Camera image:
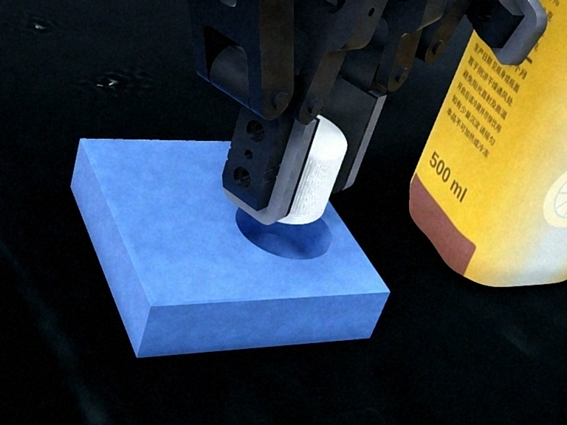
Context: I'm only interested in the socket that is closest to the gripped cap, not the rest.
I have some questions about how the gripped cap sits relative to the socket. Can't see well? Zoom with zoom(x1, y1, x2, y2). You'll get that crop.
zoom(190, 150, 370, 330)
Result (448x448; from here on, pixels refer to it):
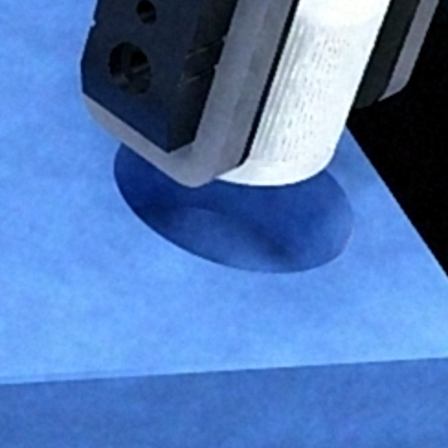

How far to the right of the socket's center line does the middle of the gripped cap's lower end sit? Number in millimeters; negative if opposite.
-4

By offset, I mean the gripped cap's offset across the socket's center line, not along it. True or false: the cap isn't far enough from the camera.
False

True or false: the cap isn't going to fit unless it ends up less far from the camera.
True

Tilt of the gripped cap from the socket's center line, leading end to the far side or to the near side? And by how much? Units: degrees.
0 deg
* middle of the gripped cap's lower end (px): (226, 115)
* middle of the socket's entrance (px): (235, 192)
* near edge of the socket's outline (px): (211, 261)
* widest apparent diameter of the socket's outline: 250 px
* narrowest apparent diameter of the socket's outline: 139 px
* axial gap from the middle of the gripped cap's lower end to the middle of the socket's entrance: 8 mm
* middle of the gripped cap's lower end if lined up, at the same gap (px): (252, 142)
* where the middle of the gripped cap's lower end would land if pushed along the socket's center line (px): (209, 166)
